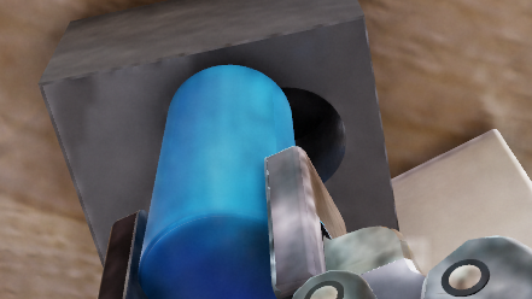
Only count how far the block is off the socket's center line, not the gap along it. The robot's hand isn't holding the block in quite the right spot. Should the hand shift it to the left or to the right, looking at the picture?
It should shift it to the right.

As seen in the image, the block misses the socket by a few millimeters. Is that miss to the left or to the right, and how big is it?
To the left, 12.6 mm

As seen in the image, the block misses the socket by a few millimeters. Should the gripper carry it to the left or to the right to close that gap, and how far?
To the right, 12.6 mm

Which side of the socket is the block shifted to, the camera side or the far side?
The camera side, 8.4 mm.

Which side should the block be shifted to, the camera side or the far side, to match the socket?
The far side, 8.4 mm.

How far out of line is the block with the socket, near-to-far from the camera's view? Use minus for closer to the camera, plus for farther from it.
-8.4 mm
